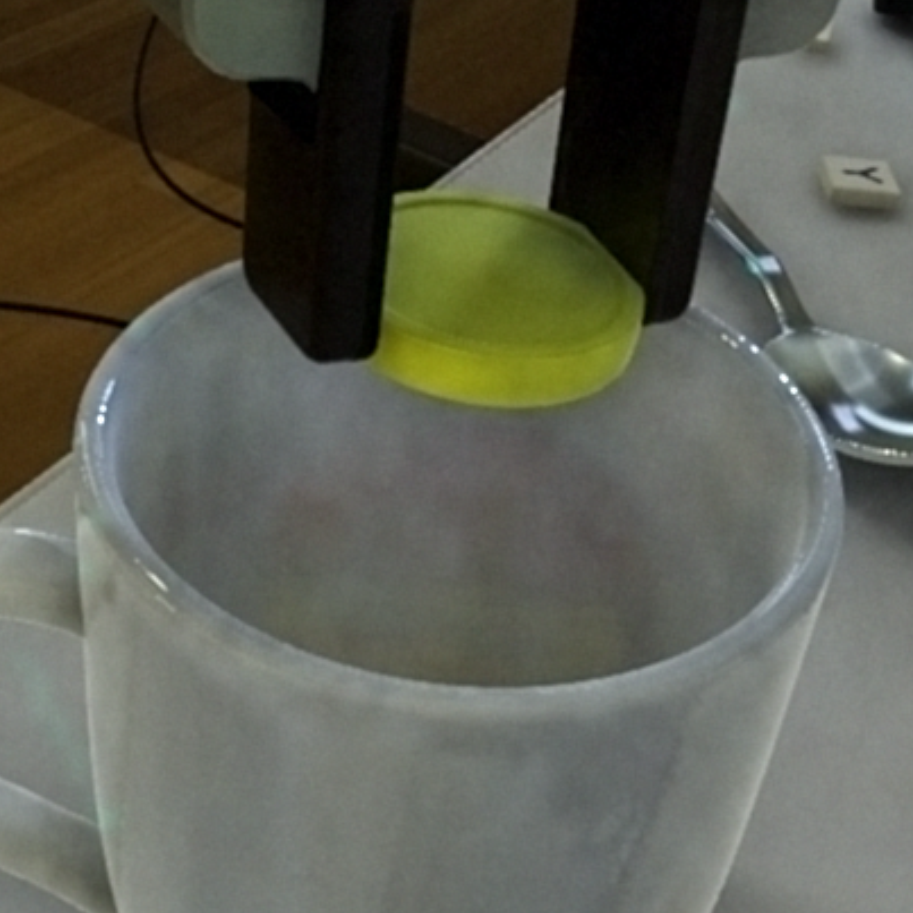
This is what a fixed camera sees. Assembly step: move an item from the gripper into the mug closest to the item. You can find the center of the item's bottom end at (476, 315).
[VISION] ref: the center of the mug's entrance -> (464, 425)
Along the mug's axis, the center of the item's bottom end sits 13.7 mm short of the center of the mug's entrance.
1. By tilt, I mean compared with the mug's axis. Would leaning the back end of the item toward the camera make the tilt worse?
No
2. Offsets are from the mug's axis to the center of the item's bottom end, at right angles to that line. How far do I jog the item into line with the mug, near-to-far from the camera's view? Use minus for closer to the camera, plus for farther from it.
-1 mm
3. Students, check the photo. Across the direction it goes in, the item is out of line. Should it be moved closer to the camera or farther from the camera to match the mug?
Closer
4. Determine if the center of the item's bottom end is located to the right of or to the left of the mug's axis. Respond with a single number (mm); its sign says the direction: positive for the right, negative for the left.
0
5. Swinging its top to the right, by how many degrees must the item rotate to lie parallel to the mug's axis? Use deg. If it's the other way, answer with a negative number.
-3
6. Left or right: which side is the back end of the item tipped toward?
Right
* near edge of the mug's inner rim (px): (429, 681)
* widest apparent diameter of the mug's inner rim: 711 px
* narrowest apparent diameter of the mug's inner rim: 434 px
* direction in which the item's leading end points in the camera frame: [-0.15, 0.79, 0.59]
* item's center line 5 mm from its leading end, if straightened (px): (482, 274)
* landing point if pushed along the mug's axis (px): (462, 421)
